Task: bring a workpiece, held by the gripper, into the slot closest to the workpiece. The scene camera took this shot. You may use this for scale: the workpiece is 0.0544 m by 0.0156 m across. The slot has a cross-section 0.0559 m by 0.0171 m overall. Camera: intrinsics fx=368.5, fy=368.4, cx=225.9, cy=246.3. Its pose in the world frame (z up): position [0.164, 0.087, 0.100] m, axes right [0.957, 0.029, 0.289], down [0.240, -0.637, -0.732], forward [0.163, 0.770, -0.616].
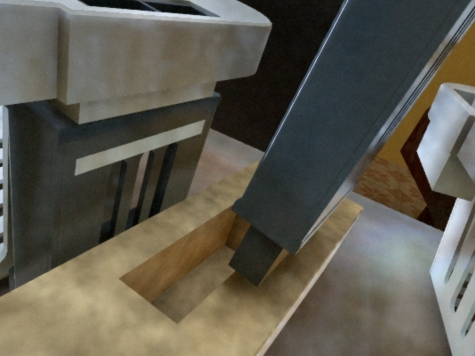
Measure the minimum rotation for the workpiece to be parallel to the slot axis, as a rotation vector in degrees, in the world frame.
[1, -6, 0]

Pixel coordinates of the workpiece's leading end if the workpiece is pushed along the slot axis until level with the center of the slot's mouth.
[270, 251]

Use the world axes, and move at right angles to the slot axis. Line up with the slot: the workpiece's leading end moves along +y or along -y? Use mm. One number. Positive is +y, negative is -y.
-4

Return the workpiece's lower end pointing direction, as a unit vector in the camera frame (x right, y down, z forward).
[-0.39, 0.72, 0.58]

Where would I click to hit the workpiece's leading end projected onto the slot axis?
[219, 241]

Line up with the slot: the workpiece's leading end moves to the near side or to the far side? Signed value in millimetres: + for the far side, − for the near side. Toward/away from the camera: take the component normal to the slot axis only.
-8

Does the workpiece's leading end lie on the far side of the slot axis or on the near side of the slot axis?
Far side

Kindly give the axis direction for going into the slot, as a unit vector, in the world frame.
[0.00, 0.00, -1.00]

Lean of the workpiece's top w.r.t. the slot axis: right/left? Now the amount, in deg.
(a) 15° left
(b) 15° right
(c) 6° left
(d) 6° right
d

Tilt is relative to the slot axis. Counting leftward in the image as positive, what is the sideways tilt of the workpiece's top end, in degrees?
-6°

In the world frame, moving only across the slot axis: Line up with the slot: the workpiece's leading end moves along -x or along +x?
-x

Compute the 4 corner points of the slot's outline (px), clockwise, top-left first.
[118, 278], [242, 198], [285, 225], [177, 324]

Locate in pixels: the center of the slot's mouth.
[217, 246]

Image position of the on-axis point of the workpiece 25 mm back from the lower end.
[320, 173]

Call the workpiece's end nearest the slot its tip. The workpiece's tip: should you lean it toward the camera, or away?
away

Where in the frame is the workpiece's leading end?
[273, 246]

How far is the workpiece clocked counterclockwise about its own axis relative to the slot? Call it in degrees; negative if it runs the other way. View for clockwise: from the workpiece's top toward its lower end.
1
